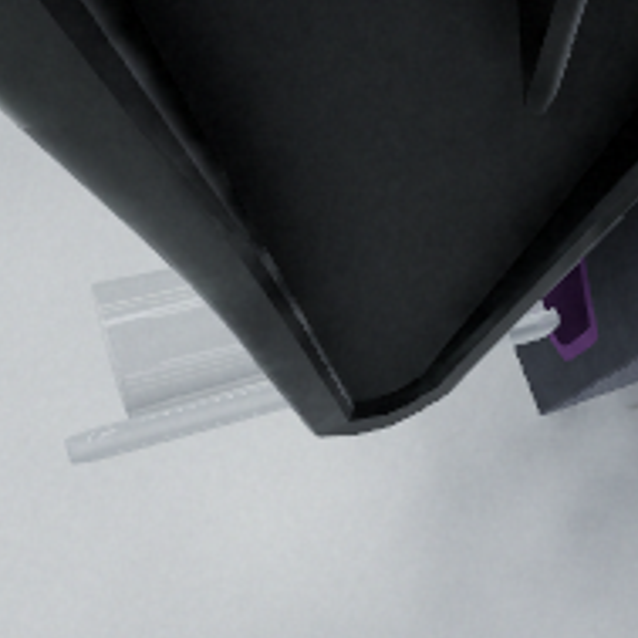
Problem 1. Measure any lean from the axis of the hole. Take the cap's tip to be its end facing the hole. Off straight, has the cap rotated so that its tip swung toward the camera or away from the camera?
Toward the camera
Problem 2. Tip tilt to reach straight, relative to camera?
3° away from the camera.
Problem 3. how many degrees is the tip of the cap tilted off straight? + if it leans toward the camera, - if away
+3°
